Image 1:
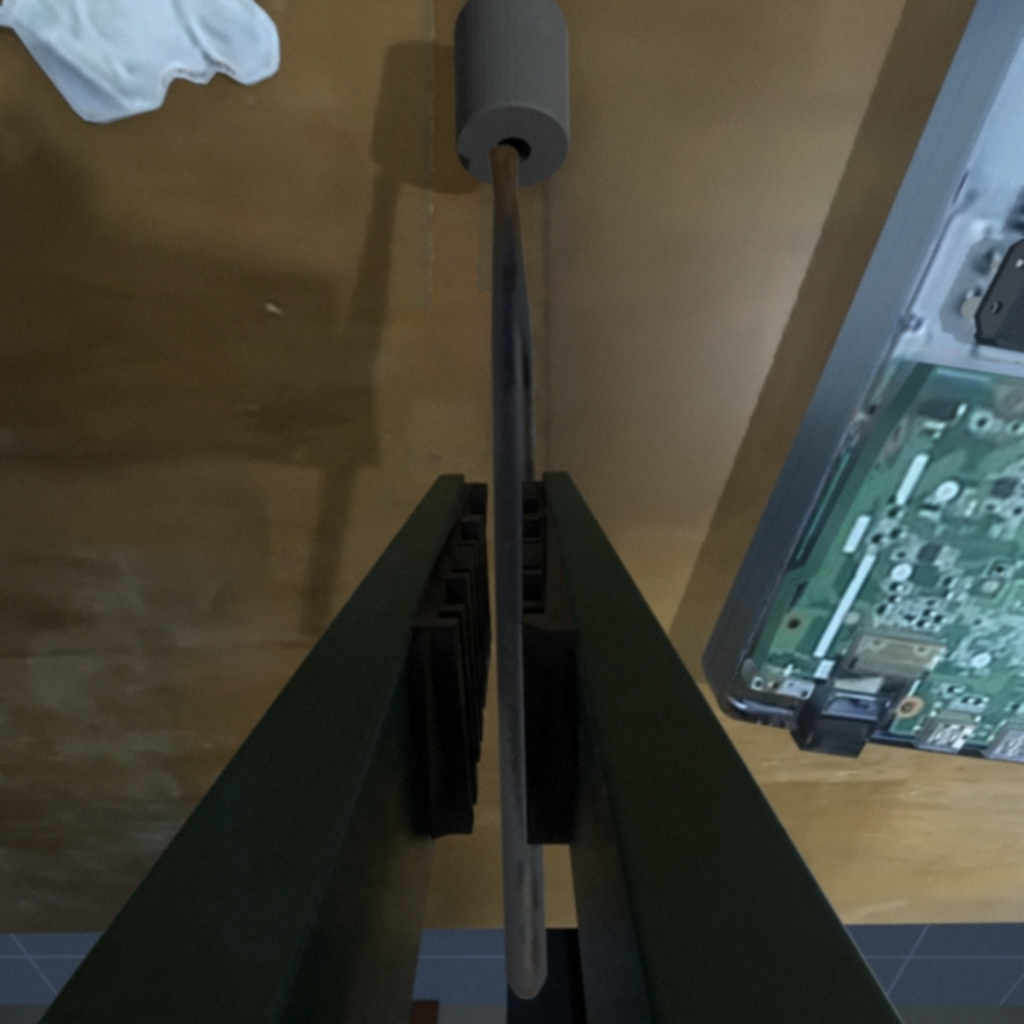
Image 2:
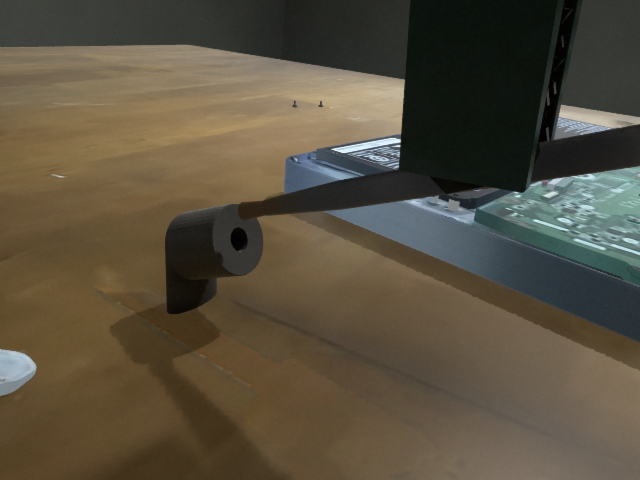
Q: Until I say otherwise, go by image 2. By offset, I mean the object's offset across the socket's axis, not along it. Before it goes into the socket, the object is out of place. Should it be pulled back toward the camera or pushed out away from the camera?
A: Pushed out
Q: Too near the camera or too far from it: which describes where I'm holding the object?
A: Too near the camera.
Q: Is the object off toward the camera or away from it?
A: toward
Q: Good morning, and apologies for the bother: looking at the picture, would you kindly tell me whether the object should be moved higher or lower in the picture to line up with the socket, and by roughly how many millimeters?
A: Lower, by 7.5 mm
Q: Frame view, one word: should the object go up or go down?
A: down
